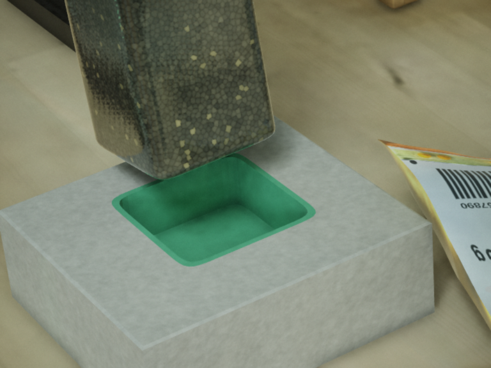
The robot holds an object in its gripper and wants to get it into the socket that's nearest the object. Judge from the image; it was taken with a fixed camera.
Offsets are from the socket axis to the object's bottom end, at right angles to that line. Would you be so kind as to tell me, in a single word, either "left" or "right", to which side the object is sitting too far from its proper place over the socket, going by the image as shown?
left
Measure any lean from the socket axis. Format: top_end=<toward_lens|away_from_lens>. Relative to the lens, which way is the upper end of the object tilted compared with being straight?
top_end=away_from_lens
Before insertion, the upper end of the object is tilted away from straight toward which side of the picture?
Left
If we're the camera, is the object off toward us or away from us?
away from us
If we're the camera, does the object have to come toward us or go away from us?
toward us
